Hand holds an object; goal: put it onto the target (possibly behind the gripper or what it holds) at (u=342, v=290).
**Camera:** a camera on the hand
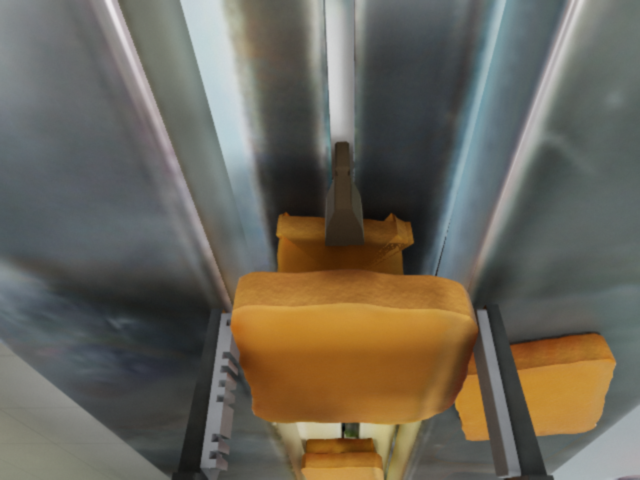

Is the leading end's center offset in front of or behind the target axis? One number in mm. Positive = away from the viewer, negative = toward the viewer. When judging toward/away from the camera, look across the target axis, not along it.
-22.1
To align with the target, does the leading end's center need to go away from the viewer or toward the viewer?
away
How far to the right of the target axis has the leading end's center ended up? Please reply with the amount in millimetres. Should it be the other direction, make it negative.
3.3
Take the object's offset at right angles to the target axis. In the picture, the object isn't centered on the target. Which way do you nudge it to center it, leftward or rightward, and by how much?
Leftward, 3.3 mm
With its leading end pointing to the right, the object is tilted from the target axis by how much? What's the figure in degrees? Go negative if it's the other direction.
0
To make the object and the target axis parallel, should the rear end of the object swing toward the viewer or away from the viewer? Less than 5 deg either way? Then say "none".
none
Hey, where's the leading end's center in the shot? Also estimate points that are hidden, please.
(352, 344)
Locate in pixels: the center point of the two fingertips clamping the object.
(351, 316)
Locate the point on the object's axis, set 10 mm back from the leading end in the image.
(352, 370)
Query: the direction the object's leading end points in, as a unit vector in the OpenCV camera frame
[0.02, -0.74, 0.67]
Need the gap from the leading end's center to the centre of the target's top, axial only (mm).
41.3 mm
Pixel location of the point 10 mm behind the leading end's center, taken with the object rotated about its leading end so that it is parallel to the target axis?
(352, 369)
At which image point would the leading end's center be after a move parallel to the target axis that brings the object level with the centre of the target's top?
(349, 260)
